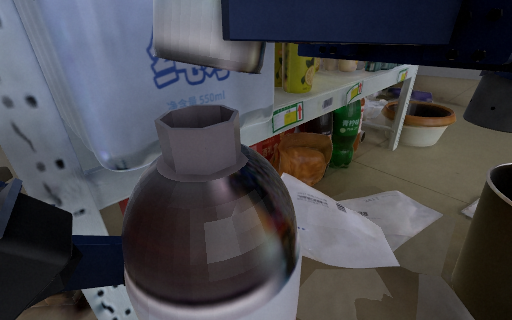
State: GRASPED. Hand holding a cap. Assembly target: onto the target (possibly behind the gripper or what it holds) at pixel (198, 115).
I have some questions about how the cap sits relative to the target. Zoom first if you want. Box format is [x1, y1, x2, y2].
[130, 0, 310, 180]
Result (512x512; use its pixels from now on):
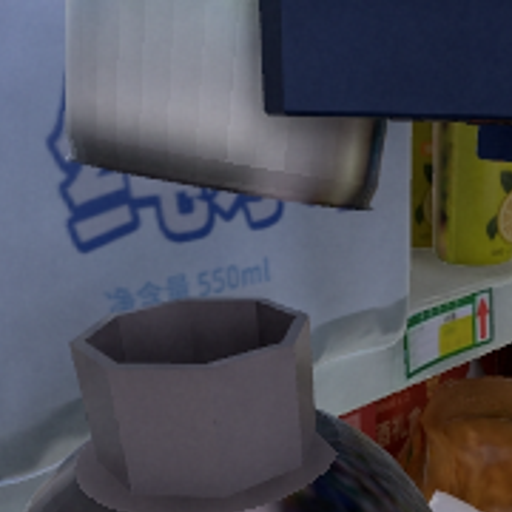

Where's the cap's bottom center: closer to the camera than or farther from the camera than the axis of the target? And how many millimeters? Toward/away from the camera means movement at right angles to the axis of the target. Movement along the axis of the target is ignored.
Farther, 2.0 mm

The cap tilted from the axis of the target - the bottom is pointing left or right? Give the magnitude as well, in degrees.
Left, 12°

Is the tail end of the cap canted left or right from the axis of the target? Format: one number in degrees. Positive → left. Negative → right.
-12

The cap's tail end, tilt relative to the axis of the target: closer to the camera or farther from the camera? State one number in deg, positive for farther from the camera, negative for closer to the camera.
4

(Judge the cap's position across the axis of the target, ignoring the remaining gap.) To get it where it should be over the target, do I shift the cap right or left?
left

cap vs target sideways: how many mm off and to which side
5.5 mm, right
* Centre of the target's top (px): (193, 327)
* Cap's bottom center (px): (227, 184)
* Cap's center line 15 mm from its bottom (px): (241, 23)
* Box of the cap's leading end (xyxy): [66, 157, 374, 210]
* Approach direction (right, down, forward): [0.03, 0.88, 0.47]
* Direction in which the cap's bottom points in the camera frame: [-0.16, 0.91, 0.37]
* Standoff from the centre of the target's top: 14.7 mm
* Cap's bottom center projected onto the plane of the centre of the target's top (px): (241, 317)
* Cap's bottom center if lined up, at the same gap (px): (173, 189)
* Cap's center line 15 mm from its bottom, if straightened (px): (208, 18)
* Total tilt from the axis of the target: 12°
